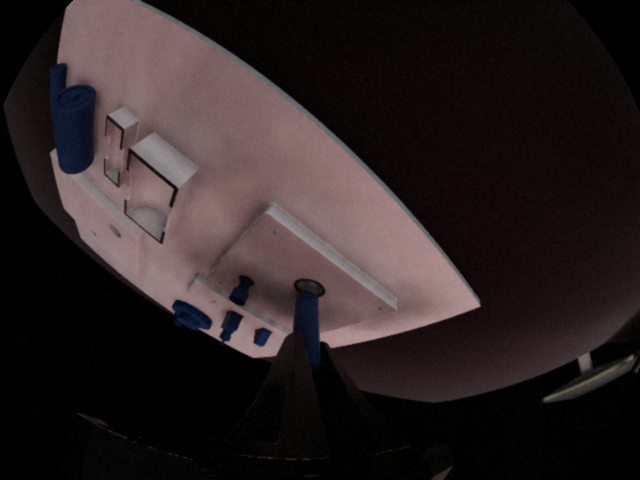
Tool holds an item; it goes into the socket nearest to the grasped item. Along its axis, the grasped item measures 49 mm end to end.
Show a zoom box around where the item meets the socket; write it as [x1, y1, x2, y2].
[240, 250, 360, 370]
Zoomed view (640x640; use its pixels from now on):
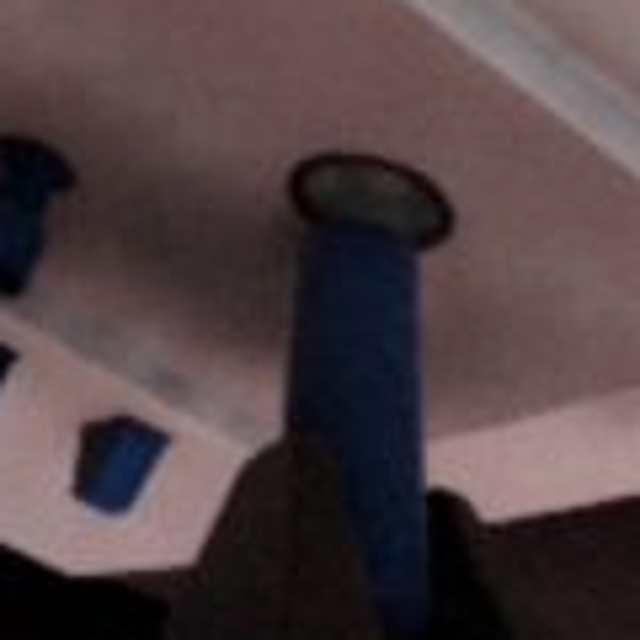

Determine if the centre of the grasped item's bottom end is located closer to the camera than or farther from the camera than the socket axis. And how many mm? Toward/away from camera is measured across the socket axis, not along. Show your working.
Leading end at x=355, y=257, socket at x=370, y=205
Gap along the axis ≈ 5.4 mm
Pushed straight in, it lands at x=365, y=222
Its miss has a component of 17.9 px farther from the camera
Scale that way ≈ 4.08 px/mm
Offset = 17.9 / 4.08 = 4.4 mm
So: Farther, 4.4 mm

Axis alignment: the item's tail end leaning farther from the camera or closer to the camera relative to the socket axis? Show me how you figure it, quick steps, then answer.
If it were straight, the item would be seen about 61° from end-on
It's seen about 52° from end-on
Its tail end leans 61 - 52 = 9° closer to the camera, so its leading end points farther from the camera
So: Closer

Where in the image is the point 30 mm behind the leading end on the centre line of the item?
x=352, y=465

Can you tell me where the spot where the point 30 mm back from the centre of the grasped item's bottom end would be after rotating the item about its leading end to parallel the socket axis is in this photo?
x=291, y=471
